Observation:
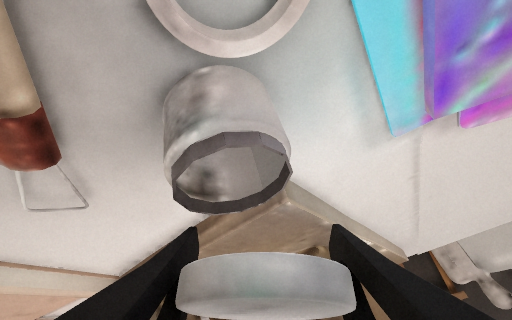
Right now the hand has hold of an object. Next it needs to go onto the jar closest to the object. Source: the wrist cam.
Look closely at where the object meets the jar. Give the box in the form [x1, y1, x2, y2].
[100, 10, 410, 320]
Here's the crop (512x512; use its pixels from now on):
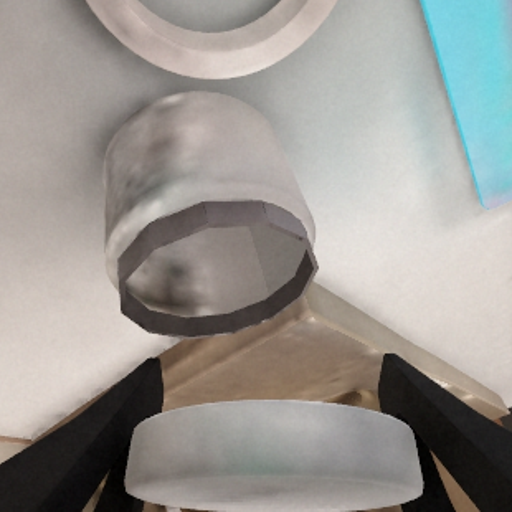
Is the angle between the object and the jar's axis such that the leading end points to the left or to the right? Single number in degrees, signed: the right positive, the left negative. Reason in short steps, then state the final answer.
Leading end at (272, 443)
10 mm back along its center line: (272, 494)
If it were straight, that would be at (284, 493)
The difference has a component of 11.7 px to the left
At about 4.81 px/mm, that's 11.7 / 4.81 = 2.4 mm
Its tail end leans asin(2.4 / 10) = 14° that way, so its leading end points to the right
=> +14
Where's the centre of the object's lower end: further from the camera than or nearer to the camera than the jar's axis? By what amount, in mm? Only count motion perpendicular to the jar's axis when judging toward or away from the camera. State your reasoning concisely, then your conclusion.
Leading end at (272, 443), jar at (222, 289)
Gap along the axis ≈ 39.3 mm
Pushed straight on, it lands at (236, 296)
Its miss has a component of 9.6 px further from the camera
Scale that way ≈ 1.93 px/mm
Offset = 9.6 / 1.93 = 5.0 mm
=> 5.0 mm further
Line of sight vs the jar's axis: 57°
